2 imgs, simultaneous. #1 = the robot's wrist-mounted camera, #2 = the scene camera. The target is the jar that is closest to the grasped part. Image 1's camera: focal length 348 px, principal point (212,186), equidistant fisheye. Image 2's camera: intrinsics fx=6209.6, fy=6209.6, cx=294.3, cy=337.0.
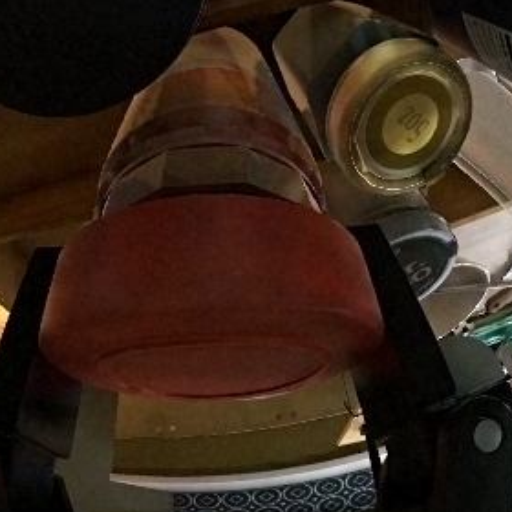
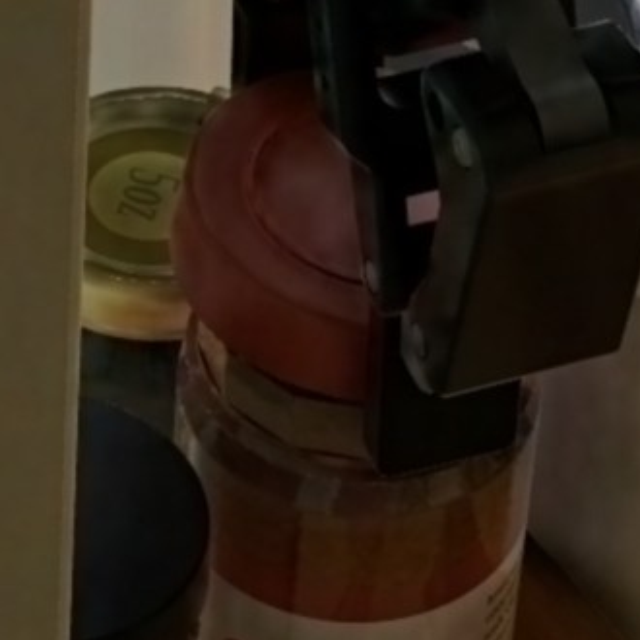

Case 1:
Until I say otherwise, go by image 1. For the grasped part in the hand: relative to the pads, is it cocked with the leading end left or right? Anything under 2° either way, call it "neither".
neither

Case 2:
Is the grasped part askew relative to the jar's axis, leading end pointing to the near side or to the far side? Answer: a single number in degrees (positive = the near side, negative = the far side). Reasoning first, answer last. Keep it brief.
Leading end at (211,297)
10 mm back along its center line: (213,349)
If it were straight, that would be at (212,346)
The difference has a component of 3.7 px to the far side
At about 2.59 px/mm, that's 3.7 / 2.59 = 1.4 mm
Its rear end leans asin(1.4 / 10) = 8° that way, so its leading end points to the near side
Final answer: 8

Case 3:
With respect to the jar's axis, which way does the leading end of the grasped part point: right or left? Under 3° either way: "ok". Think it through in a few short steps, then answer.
Leading end at (211,297)
10 mm back along its center line: (213,349)
If it were straight, that would be at (212,346)
The difference has a component of 0.3 px right
At about 6.07 px/mm, that's 0.3 / 6.07 = 0.0 mm
Its rear end leans asin(0.0 / 10) = 0° that way
Final answer: ok

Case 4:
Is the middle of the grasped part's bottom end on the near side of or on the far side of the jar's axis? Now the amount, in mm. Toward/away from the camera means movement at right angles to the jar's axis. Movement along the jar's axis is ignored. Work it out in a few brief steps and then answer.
Image 1: leading end at (211,297), jar at (212,282)
Image 2: leading end at (356,265), jar at (367,283)
Let g be the gap along the axis, d the offset away from image 1's camera, and s the offset to the right in image 1
s ≈ -0.4 mm
In image 1 it looks 2.7 mm out along the axis: 0.8 g + 0.6 d = 2.7
In image 2 it looks -1.9 mm across the axis (right is positive): 0.94 d - 0.35 s = -1.9
Solving: g = 5.0 mm, d = -2.2 mm
Final answer: 2.2 mm to the near side

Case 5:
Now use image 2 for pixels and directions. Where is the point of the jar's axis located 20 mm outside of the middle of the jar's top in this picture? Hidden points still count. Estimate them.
(374,190)

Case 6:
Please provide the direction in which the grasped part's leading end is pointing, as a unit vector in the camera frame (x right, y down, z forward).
[-0.18, 0.69, 0.70]

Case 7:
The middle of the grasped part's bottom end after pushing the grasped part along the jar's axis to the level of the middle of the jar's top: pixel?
(354,288)

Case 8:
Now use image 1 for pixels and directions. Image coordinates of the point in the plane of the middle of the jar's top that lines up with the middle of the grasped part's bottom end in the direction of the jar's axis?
(210,275)
